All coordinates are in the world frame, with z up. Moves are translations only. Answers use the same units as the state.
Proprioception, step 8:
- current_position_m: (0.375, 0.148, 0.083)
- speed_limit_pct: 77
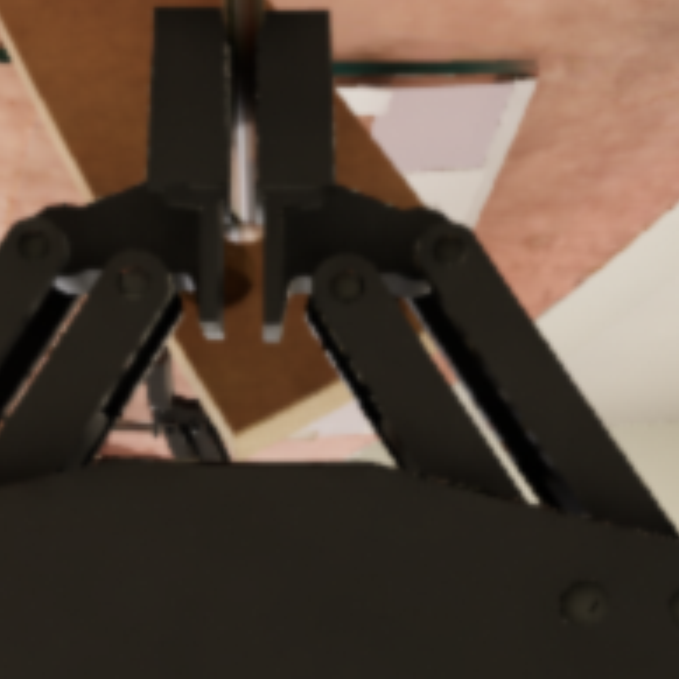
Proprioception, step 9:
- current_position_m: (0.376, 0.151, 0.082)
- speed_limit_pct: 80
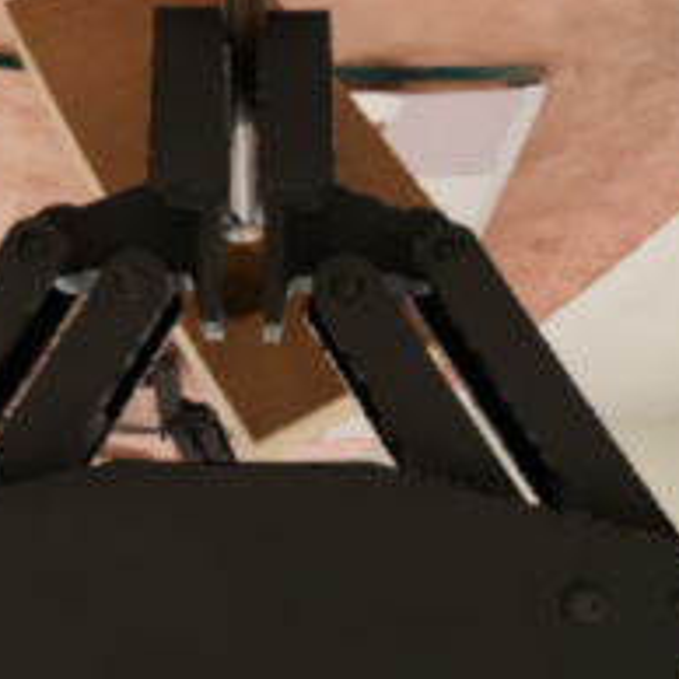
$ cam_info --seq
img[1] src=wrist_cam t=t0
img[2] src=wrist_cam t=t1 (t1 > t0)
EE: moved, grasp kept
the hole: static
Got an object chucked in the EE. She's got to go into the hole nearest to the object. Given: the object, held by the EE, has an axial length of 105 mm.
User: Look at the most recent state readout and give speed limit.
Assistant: 80%
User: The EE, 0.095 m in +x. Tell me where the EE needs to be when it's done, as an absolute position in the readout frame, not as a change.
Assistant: (0.471, 0.151, 0.082)
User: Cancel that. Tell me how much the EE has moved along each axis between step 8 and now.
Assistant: (0.001, 0.003, -0.001)
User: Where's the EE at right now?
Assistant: (0.376, 0.151, 0.082)
